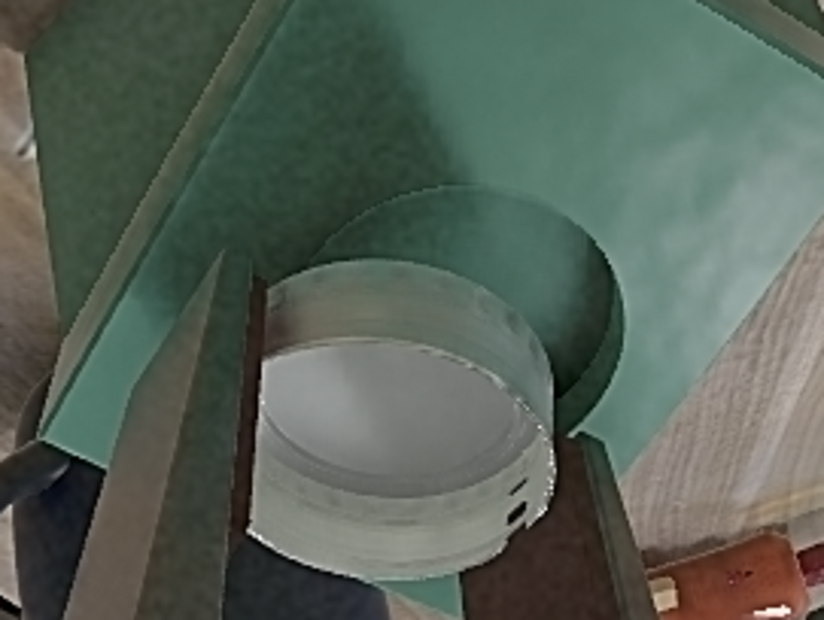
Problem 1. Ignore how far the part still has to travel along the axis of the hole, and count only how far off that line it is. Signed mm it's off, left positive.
8.6 mm
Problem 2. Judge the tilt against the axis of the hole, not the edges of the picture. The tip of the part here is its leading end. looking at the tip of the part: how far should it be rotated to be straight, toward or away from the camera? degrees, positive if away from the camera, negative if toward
+10.7°
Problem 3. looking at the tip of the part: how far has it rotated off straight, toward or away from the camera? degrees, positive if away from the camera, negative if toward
-10.7°
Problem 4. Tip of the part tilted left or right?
Right
